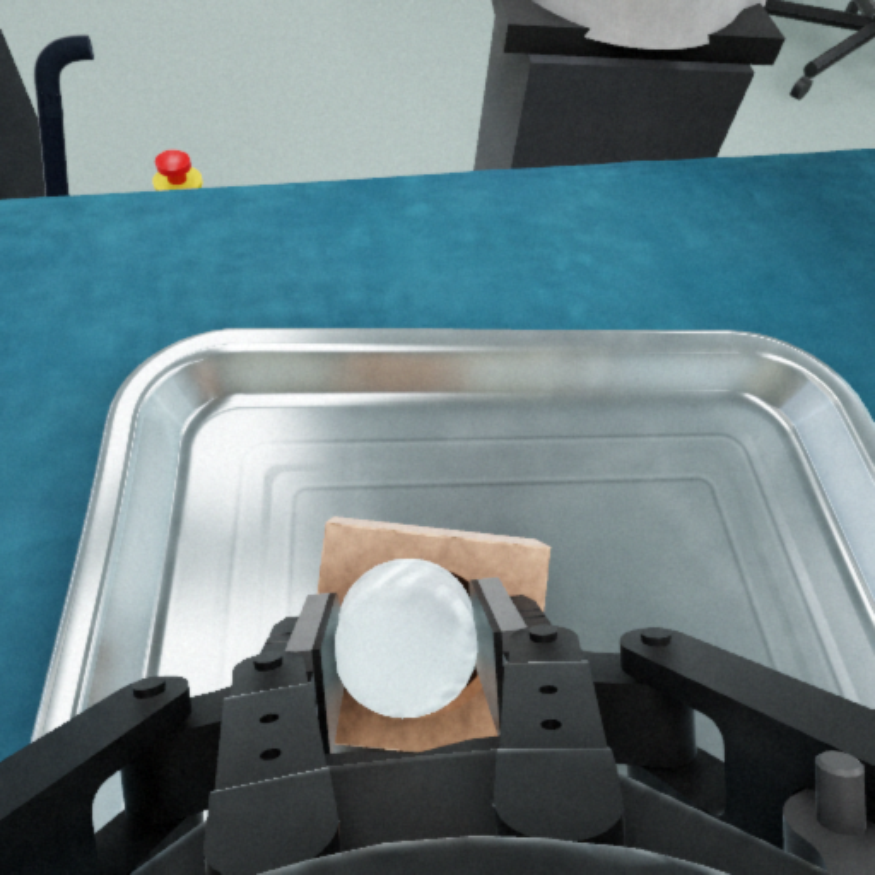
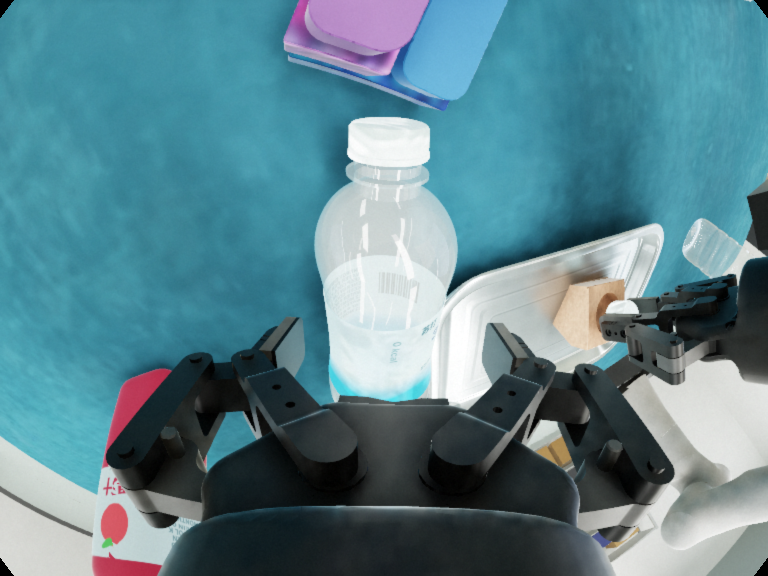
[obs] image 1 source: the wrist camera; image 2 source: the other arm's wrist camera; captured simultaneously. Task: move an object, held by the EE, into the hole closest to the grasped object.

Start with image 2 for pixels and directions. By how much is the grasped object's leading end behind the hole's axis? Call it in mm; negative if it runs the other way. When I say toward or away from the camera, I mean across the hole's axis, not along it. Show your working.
Image 2: leading end at [615, 319], hole at [608, 313]
Image 1: leading end at [406, 623], hole at [423, 641]
Let g be the gap along the axis, d the offset away from image 2's camera, and s the offset downward in image 2
s ≈ 3.6 mm
In image 2 it looks 7.7 mm out along the axis: 0.81 g + 0.58 d = 7.7
In image 1 it looks -3.6 mm across the axis (right is positive): -0.88 d + 0.47 s = -3.6
Solving: g = 5.2 mm, d = 6.0 mm
Final answer: 6.0

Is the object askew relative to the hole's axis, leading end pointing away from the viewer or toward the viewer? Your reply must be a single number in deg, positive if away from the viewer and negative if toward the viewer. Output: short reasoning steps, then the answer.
If it were straight, the object would be seen about 56° from end-on
It's seen about 51° from end-on
Its tail end leans 56 - 51 = 5° toward the viewer, so its leading end points away from the viewer
Final answer: 5

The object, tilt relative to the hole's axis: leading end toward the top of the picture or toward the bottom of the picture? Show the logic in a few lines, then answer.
Leading end at [615, 319]
10 mm back along its center line: [624, 319]
If it were straight, that would be at [624, 320]
The difference has a component of 1.4 px toward the top of the picture
At about 1.19 px/mm, that's 1.4 / 1.19 = 1.2 mm
Its tail end leans asin(1.2 / 10) = 7° that way, so its leading end points toward the bottom of the picture
Final answer: Down

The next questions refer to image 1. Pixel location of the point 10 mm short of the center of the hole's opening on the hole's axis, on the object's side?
[424, 652]

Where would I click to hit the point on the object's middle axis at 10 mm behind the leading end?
[407, 639]

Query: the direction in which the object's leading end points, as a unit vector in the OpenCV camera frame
[-0.07, -0.10, 0.99]

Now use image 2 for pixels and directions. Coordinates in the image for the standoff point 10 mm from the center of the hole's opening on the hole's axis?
[617, 315]

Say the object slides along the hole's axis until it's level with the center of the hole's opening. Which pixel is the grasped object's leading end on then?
[611, 318]

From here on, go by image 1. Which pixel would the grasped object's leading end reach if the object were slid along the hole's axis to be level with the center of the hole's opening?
[406, 618]
